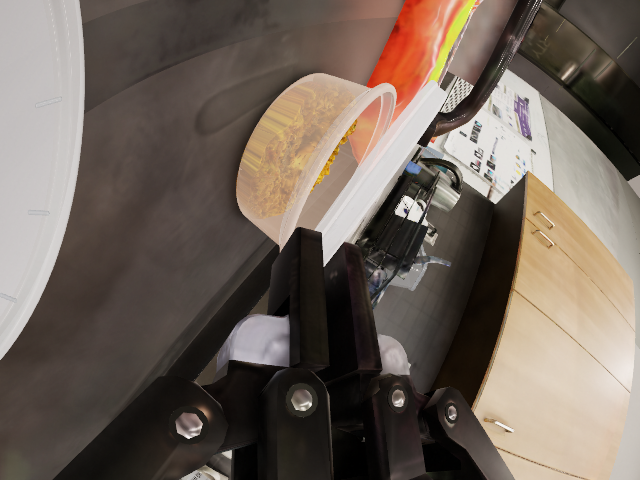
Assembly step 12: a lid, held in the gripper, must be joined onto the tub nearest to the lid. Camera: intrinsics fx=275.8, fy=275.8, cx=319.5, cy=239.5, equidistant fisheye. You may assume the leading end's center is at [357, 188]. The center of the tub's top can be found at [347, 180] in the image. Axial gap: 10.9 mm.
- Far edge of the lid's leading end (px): [361, 189]
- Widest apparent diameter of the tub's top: 208 px
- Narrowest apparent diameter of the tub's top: 44 px
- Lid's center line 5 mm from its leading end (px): [365, 194]
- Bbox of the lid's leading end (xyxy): [276, 80, 433, 292]
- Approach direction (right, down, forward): [-0.83, -0.54, 0.15]
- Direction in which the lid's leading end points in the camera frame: [-0.80, -0.60, 0.04]
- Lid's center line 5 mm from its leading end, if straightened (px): [366, 193]
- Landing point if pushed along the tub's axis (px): [337, 176]
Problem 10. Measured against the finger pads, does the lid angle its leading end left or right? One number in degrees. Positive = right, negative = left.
-59
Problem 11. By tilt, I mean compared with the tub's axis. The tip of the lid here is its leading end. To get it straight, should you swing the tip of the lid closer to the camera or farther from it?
farther
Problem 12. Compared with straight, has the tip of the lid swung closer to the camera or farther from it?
closer
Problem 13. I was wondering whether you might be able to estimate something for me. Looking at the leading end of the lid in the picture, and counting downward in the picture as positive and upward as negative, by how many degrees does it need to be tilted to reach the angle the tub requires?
+5°
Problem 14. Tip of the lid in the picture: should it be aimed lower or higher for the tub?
lower
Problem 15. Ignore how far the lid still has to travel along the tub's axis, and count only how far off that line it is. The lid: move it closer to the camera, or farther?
Farther
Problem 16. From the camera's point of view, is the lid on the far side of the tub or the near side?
The near side
